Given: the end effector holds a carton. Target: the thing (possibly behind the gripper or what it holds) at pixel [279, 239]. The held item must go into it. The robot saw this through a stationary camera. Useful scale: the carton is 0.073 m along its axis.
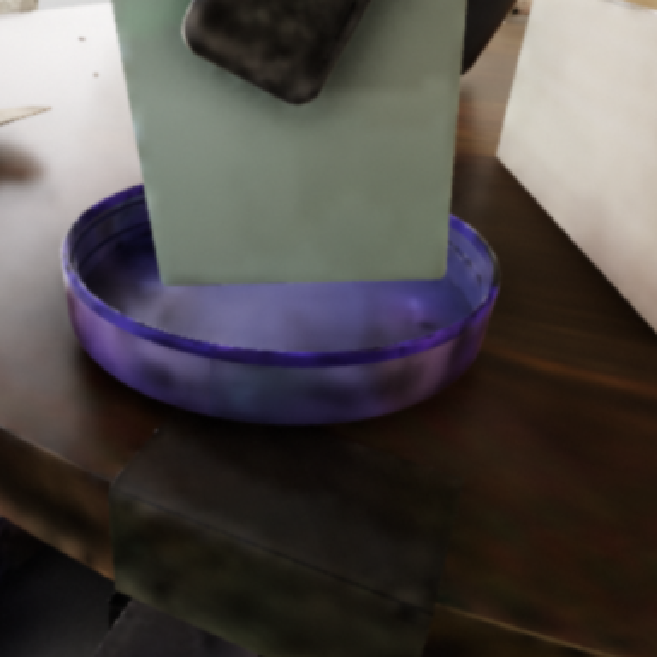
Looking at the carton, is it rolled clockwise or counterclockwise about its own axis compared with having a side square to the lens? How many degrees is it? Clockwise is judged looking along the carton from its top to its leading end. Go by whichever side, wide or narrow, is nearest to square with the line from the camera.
Clockwise, 4°

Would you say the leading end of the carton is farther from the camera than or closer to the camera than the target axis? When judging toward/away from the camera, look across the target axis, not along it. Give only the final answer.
Closer

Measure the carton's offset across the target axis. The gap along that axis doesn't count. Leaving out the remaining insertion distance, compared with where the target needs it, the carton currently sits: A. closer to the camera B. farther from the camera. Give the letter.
A

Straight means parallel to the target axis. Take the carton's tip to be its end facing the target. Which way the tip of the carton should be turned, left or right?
It should be turned to the left.

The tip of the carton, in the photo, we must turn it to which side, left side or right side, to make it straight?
left

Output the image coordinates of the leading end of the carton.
(307, 226)

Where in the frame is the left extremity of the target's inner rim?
(77, 223)

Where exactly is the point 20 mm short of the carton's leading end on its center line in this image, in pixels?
(303, 130)

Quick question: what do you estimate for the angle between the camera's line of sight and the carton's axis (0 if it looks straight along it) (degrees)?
66°

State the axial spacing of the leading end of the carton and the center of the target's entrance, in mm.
7 mm

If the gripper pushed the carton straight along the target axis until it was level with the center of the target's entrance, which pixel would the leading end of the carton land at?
(304, 258)

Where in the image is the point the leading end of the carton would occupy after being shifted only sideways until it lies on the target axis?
(281, 208)
